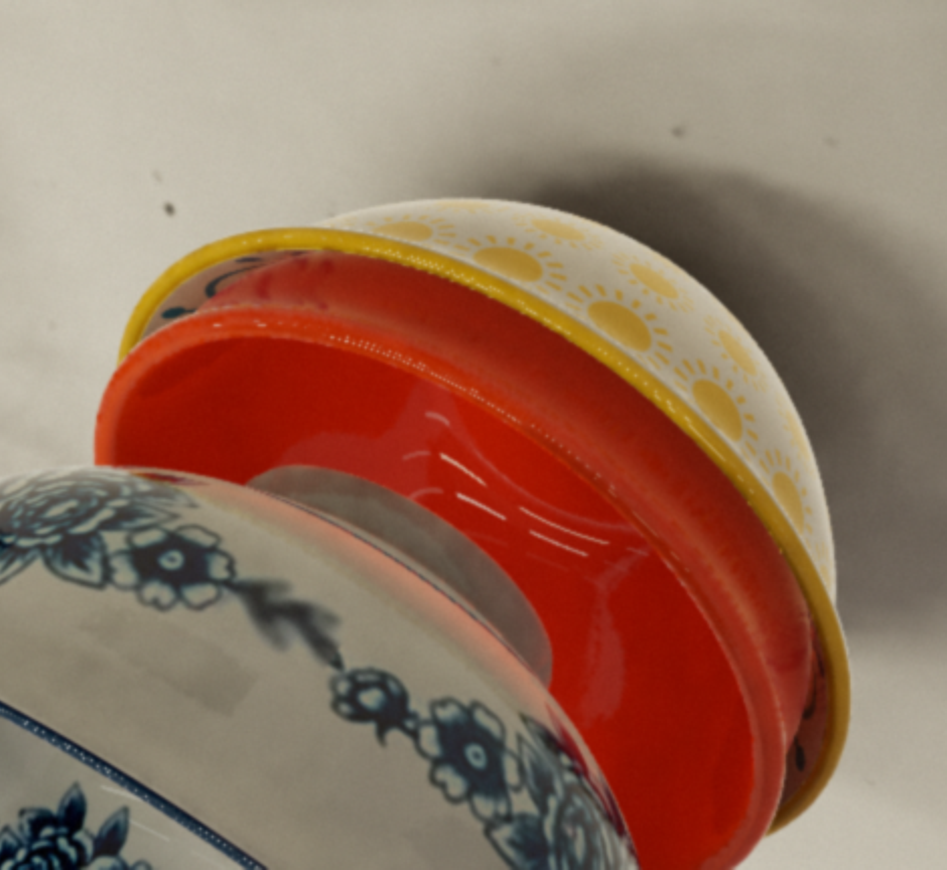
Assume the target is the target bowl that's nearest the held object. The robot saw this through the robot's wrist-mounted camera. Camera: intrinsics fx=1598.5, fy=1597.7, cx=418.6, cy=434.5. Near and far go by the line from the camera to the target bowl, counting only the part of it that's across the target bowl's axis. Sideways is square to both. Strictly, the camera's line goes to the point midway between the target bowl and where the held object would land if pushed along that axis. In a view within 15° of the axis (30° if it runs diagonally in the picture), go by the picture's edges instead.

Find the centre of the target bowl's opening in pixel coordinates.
[402, 635]
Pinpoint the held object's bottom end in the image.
[398, 582]
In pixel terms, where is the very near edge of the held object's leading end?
[446, 514]
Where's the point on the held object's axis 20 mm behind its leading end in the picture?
[319, 700]
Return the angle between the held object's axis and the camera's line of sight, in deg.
65°
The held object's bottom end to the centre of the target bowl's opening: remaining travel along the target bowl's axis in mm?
4 mm
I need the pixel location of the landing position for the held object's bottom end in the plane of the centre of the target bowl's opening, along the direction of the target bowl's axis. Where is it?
[414, 561]
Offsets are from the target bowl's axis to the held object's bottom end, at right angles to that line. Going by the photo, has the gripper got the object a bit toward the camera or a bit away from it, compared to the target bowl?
A bit toward the camera, 17 mm.
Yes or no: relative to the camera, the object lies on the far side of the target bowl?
No
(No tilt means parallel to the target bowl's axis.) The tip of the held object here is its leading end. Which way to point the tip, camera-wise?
Away from the camera.
